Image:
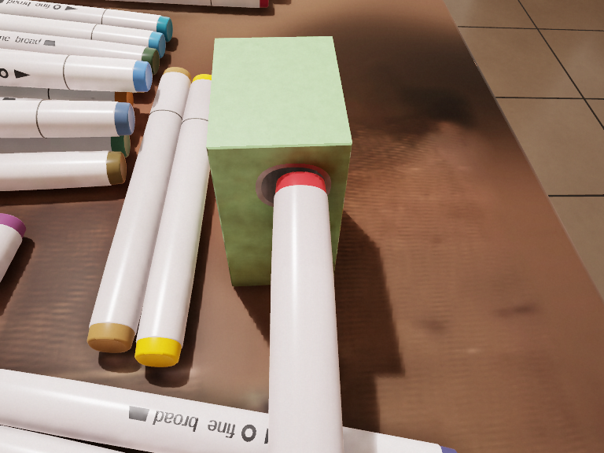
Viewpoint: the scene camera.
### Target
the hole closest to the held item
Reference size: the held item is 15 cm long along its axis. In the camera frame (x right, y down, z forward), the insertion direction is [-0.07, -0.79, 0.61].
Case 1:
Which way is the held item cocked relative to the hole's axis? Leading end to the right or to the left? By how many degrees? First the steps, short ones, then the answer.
Leading end at (300, 183)
50 mm back along its center line: (303, 352)
If it were straight, that would be at (314, 345)
The difference has a component of 11.2 px to the left
At about 4.3 px/mm, that's 11.2 / 4.3 = 2.6 mm
Its tail end leans asin(2.6 / 50) = 3° that way, so its leading end points to the right
Answer: Right, 3 degrees
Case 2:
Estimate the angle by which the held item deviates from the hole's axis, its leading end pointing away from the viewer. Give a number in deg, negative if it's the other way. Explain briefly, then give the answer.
Leading end at (300, 183)
50 mm back along its center line: (303, 352)
If it were straight, that would be at (314, 345)
The difference has a component of 7.6 px away from the viewer
At about 1.73 px/mm, that's 7.6 / 1.73 = 4.4 mm
Its tail end leans asin(4.4 / 50) = 5° that way, so its leading end points toward the viewer
Answer: -5
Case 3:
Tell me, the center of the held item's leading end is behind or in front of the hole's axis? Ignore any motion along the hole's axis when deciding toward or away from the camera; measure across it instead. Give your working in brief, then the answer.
Leading end at (300, 183), hole at (293, 187)
Gap along the axis ≈ 1.8 mm
Pushed straight in, it lands at (300, 179)
Its miss has a component of 7.8 px toward the viewer
Scale that way ≈ 2.28 px/mm
Offset = 7.8 / 2.28 = 3.4 mm
Answer: In front
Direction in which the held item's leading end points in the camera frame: [-0.02, -0.85, 0.53]
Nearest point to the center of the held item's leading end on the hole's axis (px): (293, 192)
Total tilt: 6 degrees
